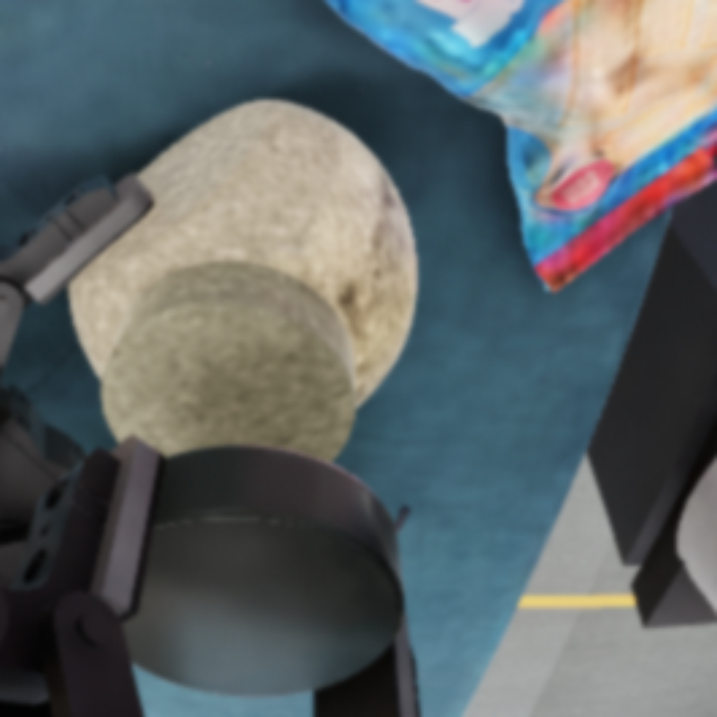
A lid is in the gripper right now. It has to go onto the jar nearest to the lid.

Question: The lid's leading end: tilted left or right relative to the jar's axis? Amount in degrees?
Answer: 1 degree left
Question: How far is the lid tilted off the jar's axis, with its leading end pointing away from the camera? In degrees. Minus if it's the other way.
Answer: 1
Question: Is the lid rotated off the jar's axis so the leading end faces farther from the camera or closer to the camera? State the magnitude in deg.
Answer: 1 degree farther
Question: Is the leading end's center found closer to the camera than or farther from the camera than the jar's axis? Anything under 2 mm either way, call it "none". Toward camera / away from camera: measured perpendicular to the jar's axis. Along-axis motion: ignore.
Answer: farther
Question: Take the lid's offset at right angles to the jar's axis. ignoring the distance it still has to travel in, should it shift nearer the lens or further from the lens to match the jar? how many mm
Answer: nearer the lens, 15.6 mm
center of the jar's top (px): (226, 411)
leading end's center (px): (248, 550)
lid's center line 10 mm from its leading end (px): (245, 589)
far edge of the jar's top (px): (218, 498)
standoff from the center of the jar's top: 24.4 mm
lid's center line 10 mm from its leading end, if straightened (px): (244, 590)
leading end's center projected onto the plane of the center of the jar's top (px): (255, 466)
